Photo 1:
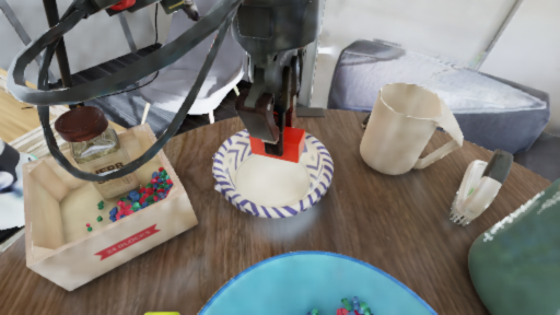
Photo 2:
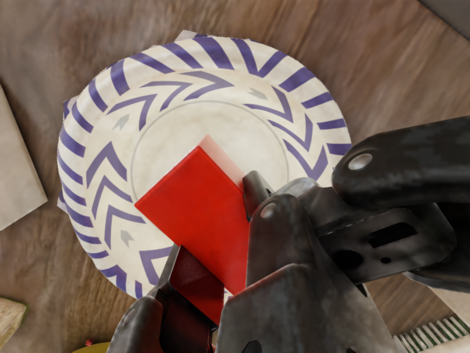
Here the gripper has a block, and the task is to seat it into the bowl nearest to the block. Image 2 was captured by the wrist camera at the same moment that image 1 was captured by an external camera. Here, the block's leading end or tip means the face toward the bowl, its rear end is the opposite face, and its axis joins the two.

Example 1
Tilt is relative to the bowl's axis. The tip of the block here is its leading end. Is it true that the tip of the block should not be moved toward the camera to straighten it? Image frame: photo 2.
No
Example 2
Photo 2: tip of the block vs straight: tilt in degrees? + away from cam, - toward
+3°
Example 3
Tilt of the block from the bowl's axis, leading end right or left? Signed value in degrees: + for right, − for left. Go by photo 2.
1
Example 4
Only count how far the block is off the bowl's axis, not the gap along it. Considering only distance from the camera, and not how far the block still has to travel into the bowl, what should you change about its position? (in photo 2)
Move it farther from the camera
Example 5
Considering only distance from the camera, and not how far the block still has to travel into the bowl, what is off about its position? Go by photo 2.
It is too close to the camera
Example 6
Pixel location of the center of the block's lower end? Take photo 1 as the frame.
(277, 150)
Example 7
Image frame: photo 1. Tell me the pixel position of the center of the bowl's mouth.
(274, 161)
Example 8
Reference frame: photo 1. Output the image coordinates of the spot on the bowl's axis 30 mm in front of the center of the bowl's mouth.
(274, 144)
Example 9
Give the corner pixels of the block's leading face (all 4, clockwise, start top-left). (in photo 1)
(259, 138), (304, 147), (298, 163), (251, 153)
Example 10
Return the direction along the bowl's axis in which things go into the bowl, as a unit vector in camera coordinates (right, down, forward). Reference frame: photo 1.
[-0.04, 0.69, 0.73]
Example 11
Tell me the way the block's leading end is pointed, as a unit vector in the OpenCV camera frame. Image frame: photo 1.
[0.02, 0.72, 0.70]
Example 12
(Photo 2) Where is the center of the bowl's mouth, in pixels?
(212, 205)
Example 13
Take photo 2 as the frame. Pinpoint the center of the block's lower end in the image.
(229, 204)
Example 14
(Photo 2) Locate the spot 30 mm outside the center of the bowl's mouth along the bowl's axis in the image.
(209, 242)
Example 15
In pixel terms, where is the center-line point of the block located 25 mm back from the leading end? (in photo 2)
(230, 232)
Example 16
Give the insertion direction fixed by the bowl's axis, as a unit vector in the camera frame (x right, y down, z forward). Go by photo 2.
[-0.05, -0.35, 0.93]
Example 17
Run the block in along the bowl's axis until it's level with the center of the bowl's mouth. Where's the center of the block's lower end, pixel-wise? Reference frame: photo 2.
(229, 194)
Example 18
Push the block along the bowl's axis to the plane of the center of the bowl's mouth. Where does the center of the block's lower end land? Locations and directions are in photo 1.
(277, 156)
